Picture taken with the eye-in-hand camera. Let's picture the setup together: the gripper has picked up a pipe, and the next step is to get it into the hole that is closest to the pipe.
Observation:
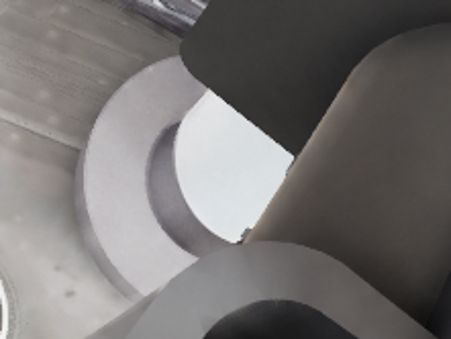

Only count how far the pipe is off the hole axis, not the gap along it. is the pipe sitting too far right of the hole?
yes
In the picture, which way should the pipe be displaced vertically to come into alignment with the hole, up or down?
Down
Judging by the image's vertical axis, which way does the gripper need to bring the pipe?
Down
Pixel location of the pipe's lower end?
(248, 167)
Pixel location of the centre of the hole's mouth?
(224, 182)
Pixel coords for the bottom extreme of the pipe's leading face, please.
(247, 246)
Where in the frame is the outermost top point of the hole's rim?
(227, 106)
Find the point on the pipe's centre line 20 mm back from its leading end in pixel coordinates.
(265, 154)
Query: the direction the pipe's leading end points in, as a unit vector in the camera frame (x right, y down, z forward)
[-0.43, 0.45, 0.79]
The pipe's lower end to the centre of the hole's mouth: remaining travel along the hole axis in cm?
0.65 cm
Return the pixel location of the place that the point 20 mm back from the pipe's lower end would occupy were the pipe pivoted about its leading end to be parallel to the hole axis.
(264, 155)
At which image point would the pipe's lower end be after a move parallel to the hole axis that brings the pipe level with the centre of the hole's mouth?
(243, 170)
